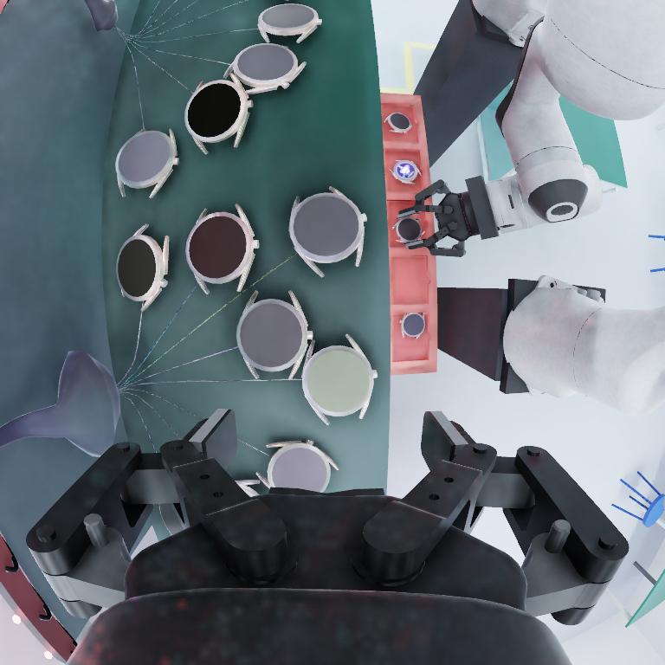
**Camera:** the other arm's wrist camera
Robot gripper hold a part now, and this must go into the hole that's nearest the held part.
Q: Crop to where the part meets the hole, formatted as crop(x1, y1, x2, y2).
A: crop(350, 170, 470, 290)
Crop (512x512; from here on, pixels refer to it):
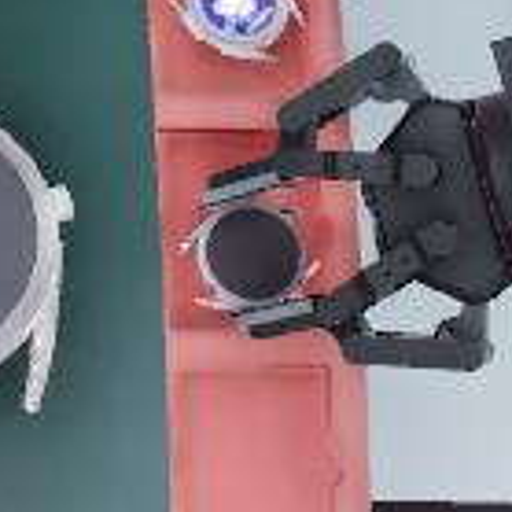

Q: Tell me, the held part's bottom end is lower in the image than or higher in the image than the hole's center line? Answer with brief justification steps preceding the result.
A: Leading end at (248, 258), hole at (244, 228)
Gap along the axis ≈ 10.5 mm
Pushed straight in, it lands at (242, 262)
Its miss has a component of 34.5 px down in the image
Scale that way ≈ 2.23 px/mm
Offset = 34.5 / 2.23 = 15.5 mm
So: lower

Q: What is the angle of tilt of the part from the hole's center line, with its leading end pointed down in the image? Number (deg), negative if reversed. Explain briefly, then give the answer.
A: Leading end at (248, 258)
10 mm back along its center line: (252, 253)
If it were straight, that would be at (253, 254)
The difference has a component of 0.8 px up in the image
At about 2.31 px/mm, that's 0.8 / 2.31 = 0.3 mm
Its tail end leans asin(0.3 / 10) = 2° that way, so its leading end points down in the image
So: 2
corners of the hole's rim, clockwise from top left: (146, 126), (325, 130), (338, 331), (157, 331)
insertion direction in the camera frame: [-0.02, -0.13, 0.99]
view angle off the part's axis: 16 deg
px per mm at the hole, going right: 2.2
